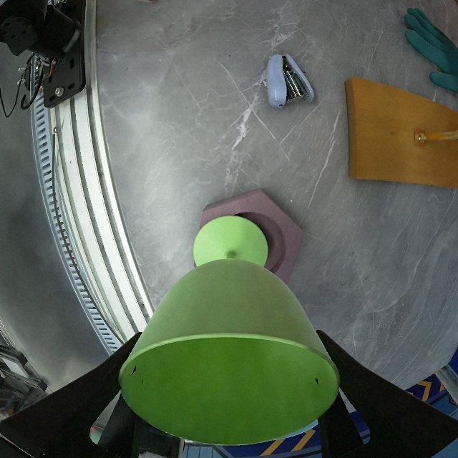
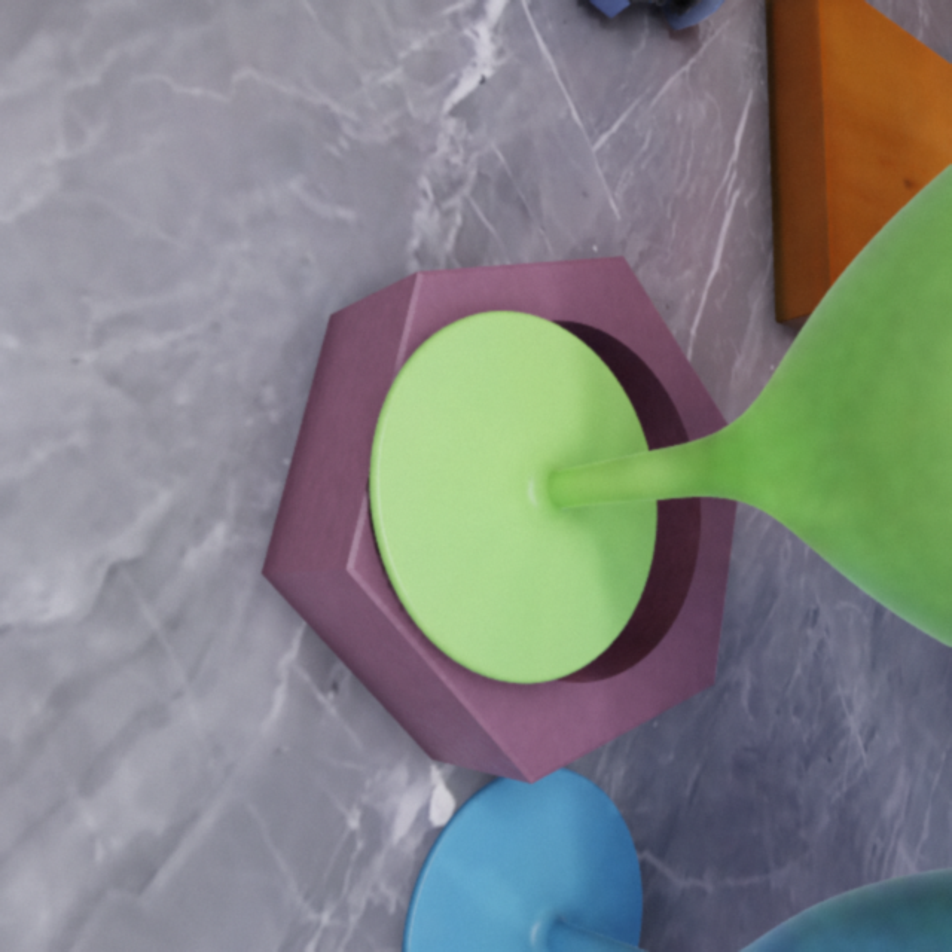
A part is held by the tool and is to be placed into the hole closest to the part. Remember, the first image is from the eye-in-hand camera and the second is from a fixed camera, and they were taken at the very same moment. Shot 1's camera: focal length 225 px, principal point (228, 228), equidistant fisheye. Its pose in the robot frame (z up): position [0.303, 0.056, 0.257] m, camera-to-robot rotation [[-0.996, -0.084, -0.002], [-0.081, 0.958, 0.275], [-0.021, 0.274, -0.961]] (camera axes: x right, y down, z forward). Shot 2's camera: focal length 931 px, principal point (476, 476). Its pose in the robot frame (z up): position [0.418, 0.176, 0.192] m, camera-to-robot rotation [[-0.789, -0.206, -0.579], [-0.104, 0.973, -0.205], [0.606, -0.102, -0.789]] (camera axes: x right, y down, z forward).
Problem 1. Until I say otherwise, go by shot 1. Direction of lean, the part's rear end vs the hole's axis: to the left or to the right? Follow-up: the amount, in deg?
right, 1°

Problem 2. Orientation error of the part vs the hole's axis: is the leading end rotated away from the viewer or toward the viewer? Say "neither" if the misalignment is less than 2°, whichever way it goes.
neither

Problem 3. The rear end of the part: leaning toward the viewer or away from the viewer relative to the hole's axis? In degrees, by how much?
toward, 1°
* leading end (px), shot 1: (230, 252)
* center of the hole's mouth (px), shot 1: (248, 250)
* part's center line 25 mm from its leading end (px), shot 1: (230, 262)
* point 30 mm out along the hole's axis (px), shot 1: (250, 262)
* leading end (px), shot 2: (526, 494)
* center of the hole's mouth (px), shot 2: (583, 498)
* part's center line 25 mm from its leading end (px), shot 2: (616, 481)
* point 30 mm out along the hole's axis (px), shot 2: (692, 485)
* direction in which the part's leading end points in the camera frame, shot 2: [-0.61, 0.11, 0.78]
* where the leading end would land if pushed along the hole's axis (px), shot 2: (518, 495)
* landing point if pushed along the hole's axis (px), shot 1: (230, 251)
